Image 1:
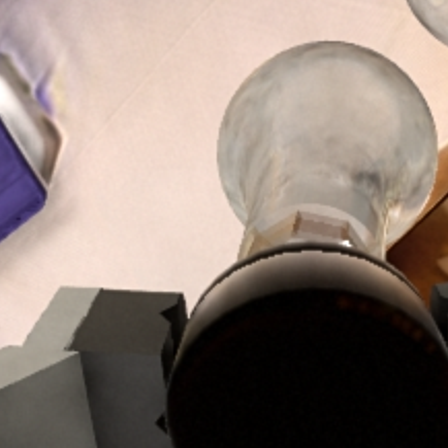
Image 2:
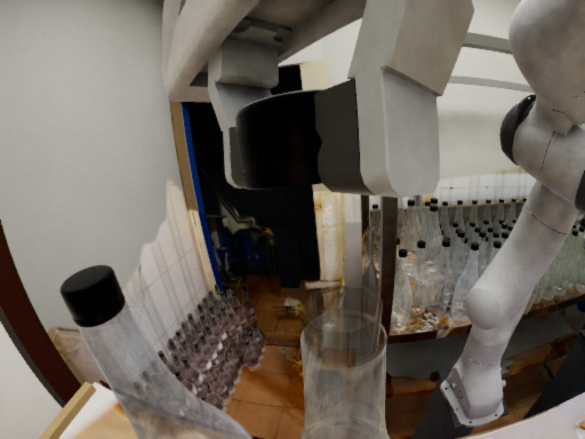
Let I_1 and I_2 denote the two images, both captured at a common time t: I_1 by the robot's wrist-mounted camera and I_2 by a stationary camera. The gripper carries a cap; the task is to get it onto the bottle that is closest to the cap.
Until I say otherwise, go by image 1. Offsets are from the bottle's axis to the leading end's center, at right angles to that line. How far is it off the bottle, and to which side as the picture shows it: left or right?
2 mm to the right
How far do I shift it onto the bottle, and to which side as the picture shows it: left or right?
2 mm to the left
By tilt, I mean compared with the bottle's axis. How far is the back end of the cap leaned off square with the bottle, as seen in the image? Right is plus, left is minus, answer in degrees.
5°
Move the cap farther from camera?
Yes
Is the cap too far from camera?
No
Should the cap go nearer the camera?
No
